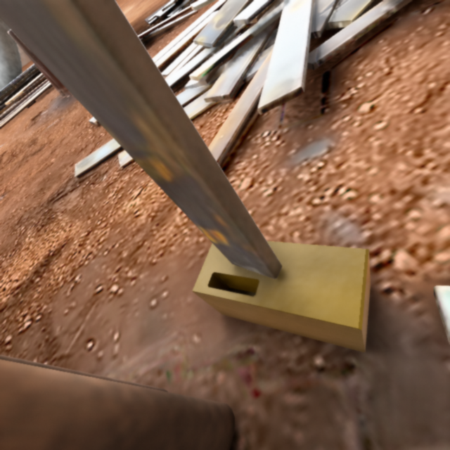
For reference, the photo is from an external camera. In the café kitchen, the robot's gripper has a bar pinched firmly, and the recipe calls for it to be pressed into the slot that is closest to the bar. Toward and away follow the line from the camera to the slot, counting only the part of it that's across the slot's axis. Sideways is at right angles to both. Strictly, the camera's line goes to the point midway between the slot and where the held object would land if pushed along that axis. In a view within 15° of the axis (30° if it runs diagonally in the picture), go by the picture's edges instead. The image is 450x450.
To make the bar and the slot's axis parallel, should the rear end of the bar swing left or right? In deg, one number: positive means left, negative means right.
-2
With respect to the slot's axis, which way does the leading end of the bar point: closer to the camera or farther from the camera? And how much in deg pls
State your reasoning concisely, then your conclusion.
Leading end at (255, 264)
50 mm back along its center line: (187, 178)
If it were straight, that would be at (190, 173)
The difference has a component of 1.8 px closer to the camera
At about 2.16 px/mm, that's 1.8 / 2.16 = 0.8 mm
Its rear end leans asin(0.8 / 50) = 1° that way, so its leading end points farther from the camera
Answer: 1 degree farther
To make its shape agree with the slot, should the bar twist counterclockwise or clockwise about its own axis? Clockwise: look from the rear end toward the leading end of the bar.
counterclockwise
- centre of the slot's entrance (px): (232, 283)
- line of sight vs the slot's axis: 34 degrees
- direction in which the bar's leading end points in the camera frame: [0.43, 0.54, 0.72]
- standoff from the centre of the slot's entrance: 1.1 mm
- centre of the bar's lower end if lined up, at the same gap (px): (231, 282)
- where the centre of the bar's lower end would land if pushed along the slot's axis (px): (256, 265)
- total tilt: 2 degrees
